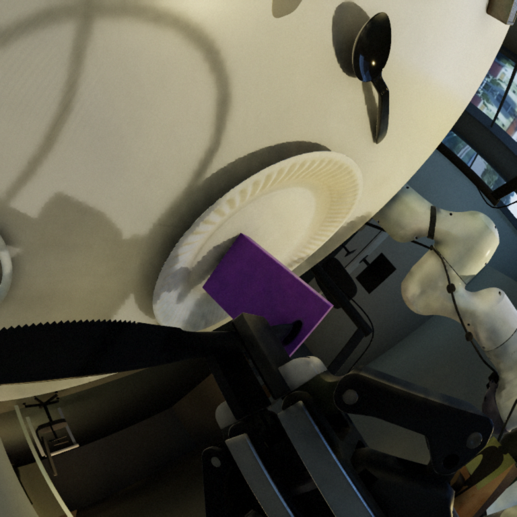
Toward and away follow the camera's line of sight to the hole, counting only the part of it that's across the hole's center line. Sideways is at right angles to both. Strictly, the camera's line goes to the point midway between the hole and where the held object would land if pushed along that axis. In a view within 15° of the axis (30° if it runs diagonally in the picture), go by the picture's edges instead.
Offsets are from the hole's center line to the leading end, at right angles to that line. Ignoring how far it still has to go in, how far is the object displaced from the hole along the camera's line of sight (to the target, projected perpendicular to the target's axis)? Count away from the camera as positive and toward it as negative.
+1.5 mm
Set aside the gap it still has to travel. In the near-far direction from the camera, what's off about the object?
It's too far from the camera.
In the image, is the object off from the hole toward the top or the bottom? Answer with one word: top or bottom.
top
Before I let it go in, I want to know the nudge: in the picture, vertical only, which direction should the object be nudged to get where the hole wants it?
Down
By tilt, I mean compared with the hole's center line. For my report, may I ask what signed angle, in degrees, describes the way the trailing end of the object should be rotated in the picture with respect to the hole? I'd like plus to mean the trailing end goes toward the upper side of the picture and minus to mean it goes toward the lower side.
-4°
